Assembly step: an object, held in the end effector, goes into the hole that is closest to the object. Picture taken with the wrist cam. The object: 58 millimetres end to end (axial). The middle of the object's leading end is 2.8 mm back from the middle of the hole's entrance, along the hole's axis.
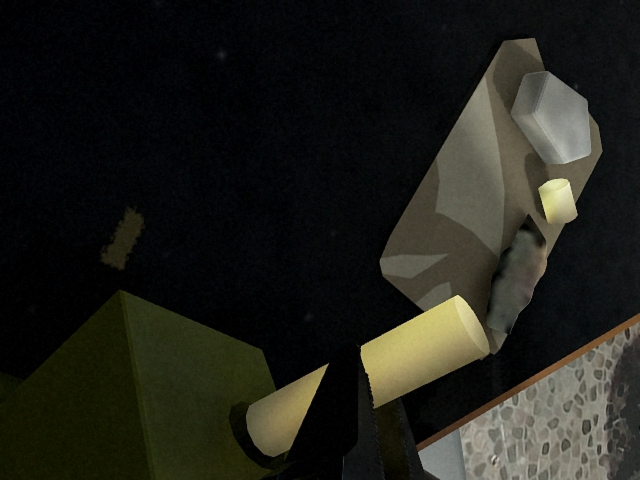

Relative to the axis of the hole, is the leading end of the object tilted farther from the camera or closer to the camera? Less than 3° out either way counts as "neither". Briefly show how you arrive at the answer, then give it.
If it were straight, the object would be seen about 61° from end-on
It's seen about 56° from end-on
Its back end leans 61 - 56 = 5° closer to the camera, so its leading end points farther from the camera
Answer: Farther
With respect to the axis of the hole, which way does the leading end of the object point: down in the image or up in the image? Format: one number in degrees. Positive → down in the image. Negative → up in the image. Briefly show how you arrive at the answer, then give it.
Leading end at [265, 428]
50 mm back along its center line: [439, 340]
If it were straight, that would be at [420, 303]
The difference has a component of 39.9 px down in the image
At about 4.63 px/mm, that's 39.9 / 4.63 = 8.6 mm
Its back end leans asin(8.6 / 50) = 10° that way, so its leading end points up in the image
Answer: -10
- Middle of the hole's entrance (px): [257, 434]
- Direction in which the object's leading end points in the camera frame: [-0.79, 0.49, 0.37]
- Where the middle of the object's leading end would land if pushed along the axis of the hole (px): [257, 435]
